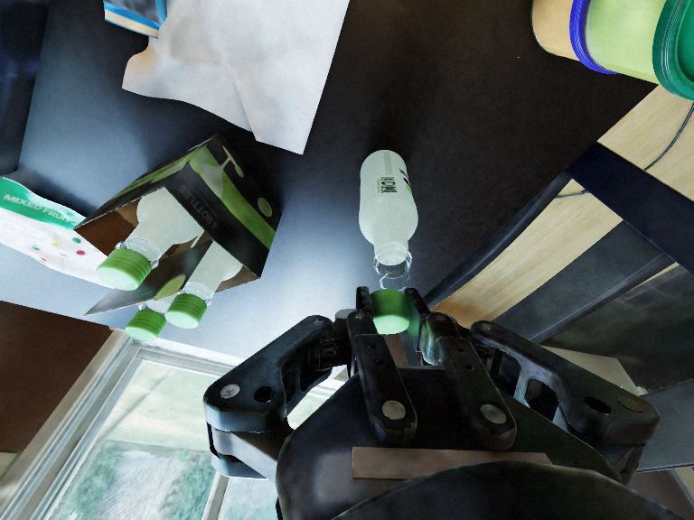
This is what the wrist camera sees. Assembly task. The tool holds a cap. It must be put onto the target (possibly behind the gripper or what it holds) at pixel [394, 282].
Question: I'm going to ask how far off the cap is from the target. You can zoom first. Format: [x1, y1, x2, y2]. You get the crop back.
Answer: [320, 250, 420, 350]
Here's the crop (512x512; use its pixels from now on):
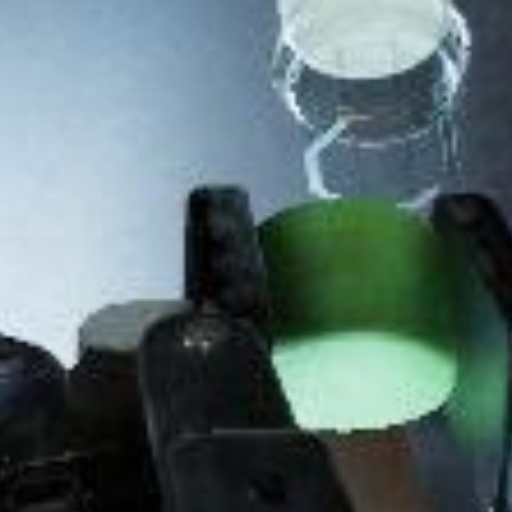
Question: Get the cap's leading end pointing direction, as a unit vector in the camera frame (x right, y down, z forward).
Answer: [0.02, -0.77, 0.64]
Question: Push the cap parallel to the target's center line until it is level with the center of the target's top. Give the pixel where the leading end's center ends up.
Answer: (333, 167)
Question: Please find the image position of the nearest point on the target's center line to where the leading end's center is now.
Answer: (391, 250)
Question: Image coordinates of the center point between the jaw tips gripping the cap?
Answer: (334, 262)
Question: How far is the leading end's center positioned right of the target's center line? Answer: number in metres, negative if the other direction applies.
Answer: -0.0062
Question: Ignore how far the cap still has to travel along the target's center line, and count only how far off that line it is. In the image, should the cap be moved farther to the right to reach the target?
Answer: Yes
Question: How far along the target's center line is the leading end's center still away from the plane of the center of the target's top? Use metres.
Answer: 0.0139 m
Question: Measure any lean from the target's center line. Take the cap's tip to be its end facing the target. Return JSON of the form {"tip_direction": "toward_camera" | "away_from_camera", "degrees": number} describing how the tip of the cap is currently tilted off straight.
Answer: {"tip_direction": "toward_camera", "degrees": 6}
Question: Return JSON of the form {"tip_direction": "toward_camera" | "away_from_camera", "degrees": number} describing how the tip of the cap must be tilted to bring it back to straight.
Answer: {"tip_direction": "away_from_camera", "degrees": 6}
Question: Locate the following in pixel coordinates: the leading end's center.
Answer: (339, 253)
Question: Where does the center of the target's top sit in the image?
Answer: (382, 164)
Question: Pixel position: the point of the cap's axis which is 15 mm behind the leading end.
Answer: (349, 365)
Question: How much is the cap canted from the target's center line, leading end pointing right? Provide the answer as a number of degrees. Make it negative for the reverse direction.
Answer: 0
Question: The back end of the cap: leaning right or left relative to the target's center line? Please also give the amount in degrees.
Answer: 0°
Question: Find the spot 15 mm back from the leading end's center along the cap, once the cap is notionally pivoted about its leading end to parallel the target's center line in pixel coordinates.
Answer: (347, 358)
